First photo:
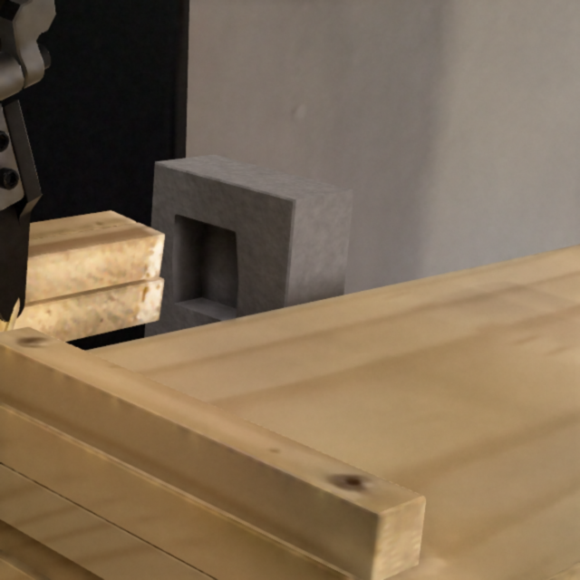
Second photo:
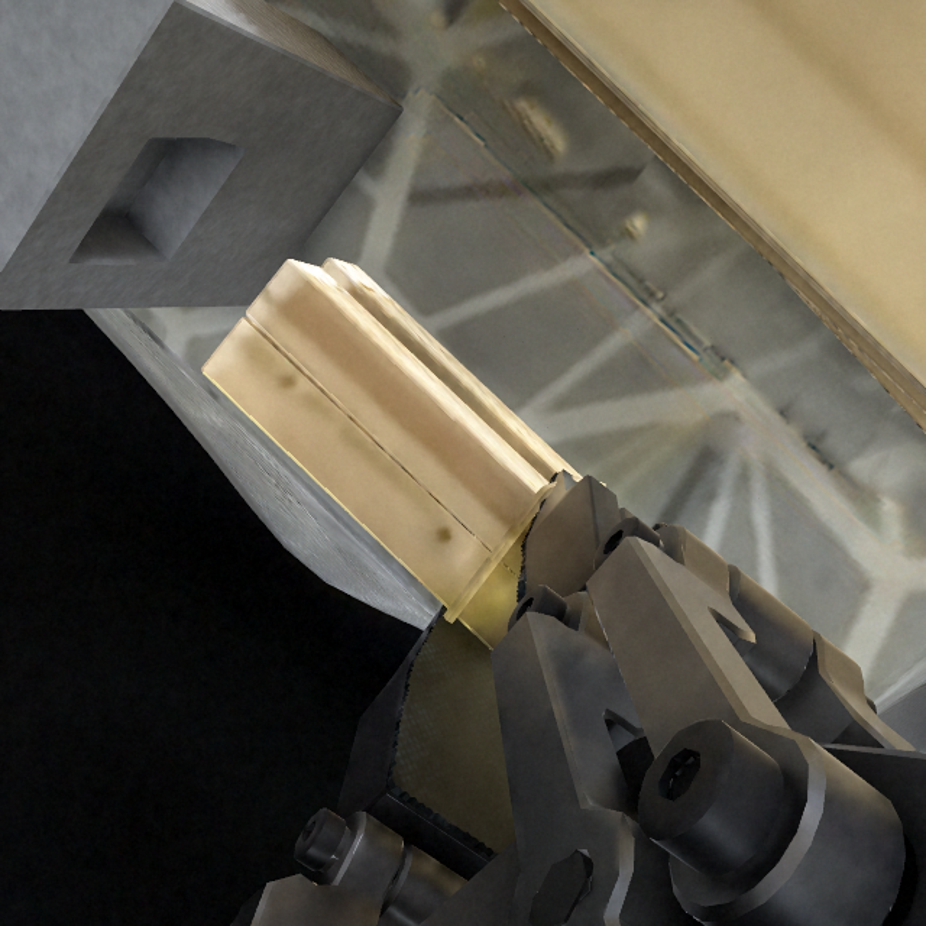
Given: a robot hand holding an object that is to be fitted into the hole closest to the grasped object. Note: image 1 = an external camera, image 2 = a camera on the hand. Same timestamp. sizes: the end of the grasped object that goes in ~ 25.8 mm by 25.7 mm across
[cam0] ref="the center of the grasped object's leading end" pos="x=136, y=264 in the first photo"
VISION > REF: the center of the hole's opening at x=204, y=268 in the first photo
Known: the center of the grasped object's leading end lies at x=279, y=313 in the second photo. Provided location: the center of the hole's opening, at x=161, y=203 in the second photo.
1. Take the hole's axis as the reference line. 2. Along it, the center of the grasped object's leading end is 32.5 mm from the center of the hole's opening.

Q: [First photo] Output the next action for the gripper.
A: Roll the object 5° counterclockwise, as seen from its back end. Move the object 5.4 mm down in the image and 5.1 mm away from the camera. Then guide it straight in.
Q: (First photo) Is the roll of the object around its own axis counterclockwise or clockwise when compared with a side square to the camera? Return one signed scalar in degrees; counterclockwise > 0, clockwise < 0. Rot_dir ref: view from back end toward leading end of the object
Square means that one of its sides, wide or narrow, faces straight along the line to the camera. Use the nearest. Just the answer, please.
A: -26
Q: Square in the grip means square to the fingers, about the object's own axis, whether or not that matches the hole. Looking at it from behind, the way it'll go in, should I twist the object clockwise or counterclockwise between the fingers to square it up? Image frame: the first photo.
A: counterclockwise
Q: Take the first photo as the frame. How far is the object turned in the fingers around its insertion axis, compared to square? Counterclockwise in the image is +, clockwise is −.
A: -7°
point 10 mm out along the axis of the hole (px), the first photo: x=182, y=273
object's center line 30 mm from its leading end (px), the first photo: x=57, y=279
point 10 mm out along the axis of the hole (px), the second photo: x=200, y=239
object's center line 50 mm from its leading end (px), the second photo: x=495, y=516
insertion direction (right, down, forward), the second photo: [-0.72, -0.69, 0.11]
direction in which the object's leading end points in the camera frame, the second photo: [-0.72, -0.68, 0.12]
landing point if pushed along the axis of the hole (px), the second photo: x=147, y=186
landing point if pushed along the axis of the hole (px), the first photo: x=212, y=249
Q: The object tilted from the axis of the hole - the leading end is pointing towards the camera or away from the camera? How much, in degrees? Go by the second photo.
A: 0°
